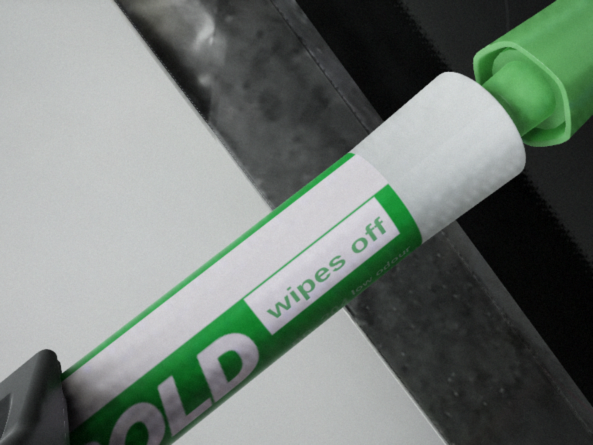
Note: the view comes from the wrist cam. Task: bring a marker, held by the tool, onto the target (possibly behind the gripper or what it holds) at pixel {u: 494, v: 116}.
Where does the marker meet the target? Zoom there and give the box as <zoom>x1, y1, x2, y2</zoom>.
<zoom>303, 20, 593, 310</zoom>
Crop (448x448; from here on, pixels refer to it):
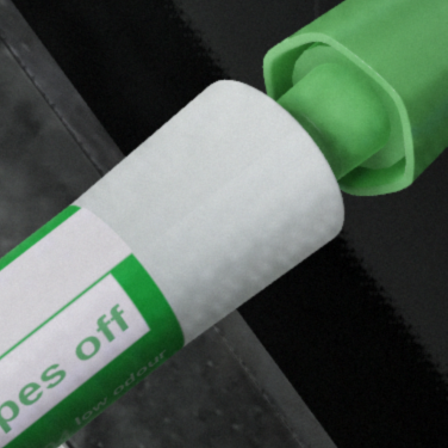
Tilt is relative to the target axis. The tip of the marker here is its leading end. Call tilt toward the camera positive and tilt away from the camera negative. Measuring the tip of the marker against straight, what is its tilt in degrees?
+5°
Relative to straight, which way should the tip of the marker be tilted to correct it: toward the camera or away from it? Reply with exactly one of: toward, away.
away
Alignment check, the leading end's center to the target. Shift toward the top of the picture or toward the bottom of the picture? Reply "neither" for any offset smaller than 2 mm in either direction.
neither
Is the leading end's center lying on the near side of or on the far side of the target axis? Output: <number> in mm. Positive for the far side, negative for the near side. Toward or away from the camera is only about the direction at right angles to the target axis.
0.6
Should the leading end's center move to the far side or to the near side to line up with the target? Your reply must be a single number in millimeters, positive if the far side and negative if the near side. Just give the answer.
-0.6
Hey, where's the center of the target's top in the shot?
(295, 149)
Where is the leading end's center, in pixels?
(271, 160)
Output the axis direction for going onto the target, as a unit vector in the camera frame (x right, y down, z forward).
[0.78, -0.60, 0.18]
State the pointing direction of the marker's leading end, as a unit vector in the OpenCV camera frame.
[0.79, -0.61, 0.09]
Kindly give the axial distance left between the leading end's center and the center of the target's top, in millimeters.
2.4 mm
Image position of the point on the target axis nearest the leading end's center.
(277, 163)
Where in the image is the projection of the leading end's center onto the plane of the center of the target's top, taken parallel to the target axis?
(289, 146)
